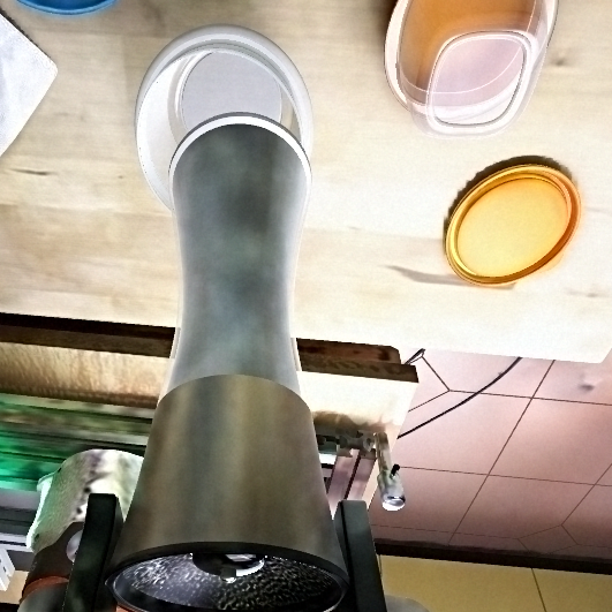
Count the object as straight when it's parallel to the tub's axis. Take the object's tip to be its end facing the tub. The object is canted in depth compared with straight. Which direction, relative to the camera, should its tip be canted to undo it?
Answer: Away from the camera
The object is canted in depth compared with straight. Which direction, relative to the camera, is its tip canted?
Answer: Toward the camera
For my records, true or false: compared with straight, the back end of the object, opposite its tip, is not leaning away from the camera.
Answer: False
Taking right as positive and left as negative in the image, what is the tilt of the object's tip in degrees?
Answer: -6°
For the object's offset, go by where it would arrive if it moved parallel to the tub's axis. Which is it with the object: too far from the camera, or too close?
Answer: Too close to the camera, 7.6 mm.
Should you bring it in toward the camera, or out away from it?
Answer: Out away from it
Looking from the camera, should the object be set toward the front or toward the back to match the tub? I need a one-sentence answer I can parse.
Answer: It should be set toward the back.
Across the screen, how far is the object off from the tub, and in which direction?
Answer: 13.6 mm to the right
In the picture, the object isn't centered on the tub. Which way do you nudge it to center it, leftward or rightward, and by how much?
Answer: Leftward, 13.6 mm
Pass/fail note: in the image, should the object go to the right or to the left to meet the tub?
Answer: To the left
